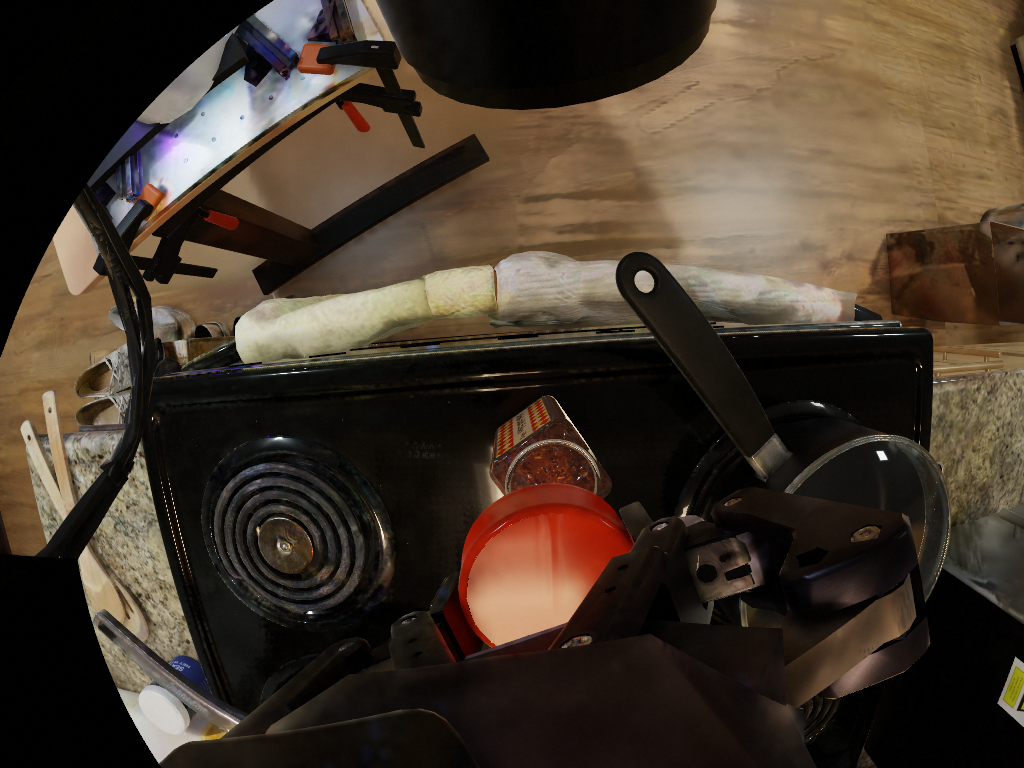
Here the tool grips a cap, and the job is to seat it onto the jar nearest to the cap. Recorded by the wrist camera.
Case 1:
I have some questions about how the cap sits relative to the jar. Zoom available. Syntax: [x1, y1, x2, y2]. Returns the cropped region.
[370, 320, 730, 680]
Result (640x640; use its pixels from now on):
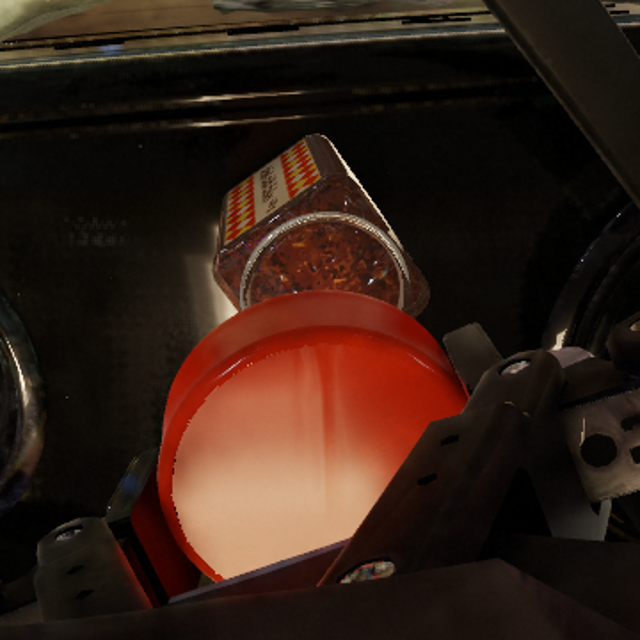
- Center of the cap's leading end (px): [314, 430]
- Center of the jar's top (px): [331, 315]
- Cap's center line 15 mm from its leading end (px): [321, 466]
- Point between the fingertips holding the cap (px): [324, 434]
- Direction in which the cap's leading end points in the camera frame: [-0.01, -0.11, 0.99]
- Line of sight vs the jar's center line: 19 degrees
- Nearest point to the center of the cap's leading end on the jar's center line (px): [375, 482]
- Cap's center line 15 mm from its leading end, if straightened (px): [320, 466]
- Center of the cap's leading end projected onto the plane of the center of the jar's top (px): [291, 278]
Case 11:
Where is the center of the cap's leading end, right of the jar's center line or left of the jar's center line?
Left
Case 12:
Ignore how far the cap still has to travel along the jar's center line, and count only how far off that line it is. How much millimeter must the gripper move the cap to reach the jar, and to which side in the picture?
9.2 mm to the right
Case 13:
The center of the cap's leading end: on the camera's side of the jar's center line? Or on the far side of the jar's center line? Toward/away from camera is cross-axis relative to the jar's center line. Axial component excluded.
Camera's side
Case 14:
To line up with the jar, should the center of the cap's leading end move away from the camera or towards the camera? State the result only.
Away
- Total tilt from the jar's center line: 0 degrees
